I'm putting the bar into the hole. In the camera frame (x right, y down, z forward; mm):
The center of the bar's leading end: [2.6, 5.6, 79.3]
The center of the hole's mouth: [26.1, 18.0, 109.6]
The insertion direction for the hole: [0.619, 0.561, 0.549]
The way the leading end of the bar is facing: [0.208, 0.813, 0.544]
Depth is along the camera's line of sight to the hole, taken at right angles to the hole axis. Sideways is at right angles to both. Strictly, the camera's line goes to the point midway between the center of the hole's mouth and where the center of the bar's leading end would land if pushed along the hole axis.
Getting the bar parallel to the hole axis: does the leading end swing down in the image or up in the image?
Up

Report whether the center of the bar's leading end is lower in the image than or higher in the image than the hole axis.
Lower

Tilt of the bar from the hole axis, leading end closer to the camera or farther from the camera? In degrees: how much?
Farther, 4°

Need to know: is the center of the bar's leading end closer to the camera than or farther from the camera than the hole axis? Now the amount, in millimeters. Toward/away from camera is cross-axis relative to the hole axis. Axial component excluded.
Closer, 11 mm
